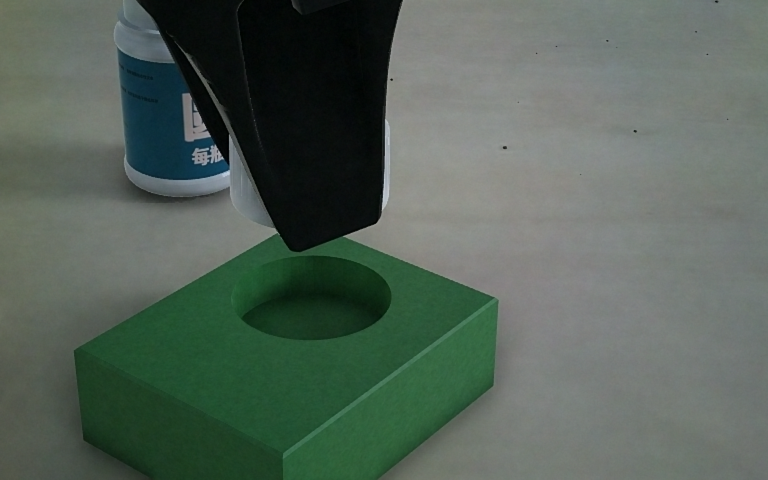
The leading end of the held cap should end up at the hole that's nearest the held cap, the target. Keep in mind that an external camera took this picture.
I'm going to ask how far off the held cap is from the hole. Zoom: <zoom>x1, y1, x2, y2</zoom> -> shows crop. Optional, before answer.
<zoom>140, 110, 420, 390</zoom>
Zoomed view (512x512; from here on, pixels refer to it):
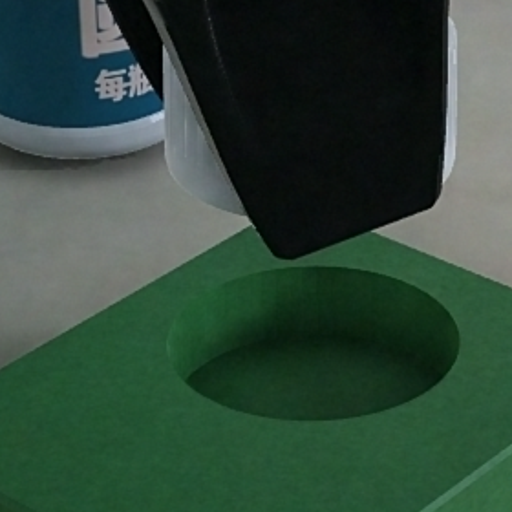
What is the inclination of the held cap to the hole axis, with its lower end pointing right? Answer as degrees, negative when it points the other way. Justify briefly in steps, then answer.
Lower end at [310, 158]
10 mm back along its center line: [310, 85]
If it were straight, that would be at [309, 86]
The difference has a component of 1.1 px right
At about 8.21 px/mm, that's 1.1 / 8.21 = 0.1 mm
Its top leans asin(0.1 / 10) = 1° that way, so its lower end points left
Final answer: -1
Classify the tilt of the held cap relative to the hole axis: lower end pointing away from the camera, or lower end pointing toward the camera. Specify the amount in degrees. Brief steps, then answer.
Lower end at [310, 158]
10 mm back along its center line: [310, 85]
If it were straight, that would be at [309, 86]
The difference has a component of 1.4 px away from the camera
At about 3.66 px/mm, that's 1.4 / 3.66 = 0.4 mm
Its top leans asin(0.4 / 10) = 2° that way, so its lower end points toward the camera
Final answer: toward, 2°
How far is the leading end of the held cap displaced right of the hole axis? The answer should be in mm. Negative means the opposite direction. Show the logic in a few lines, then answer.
Lower end at [310, 158], hole at [313, 339]
Gap along the axis ≈ 26.7 mm
Pushed straight in, it lands at [313, 341]
Its miss has a component of 0.8 px left
Scale that way ≈ 7.77 px/mm
Offset = 0.8 / 7.77 = 0.1 mm
Final answer: -0.1
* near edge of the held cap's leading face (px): [311, 225]
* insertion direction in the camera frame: [-0.01, 0.87, 0.50]
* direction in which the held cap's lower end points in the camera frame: [-0.02, 0.89, 0.46]
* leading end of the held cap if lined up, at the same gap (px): [311, 157]
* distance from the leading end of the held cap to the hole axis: 0.4 mm
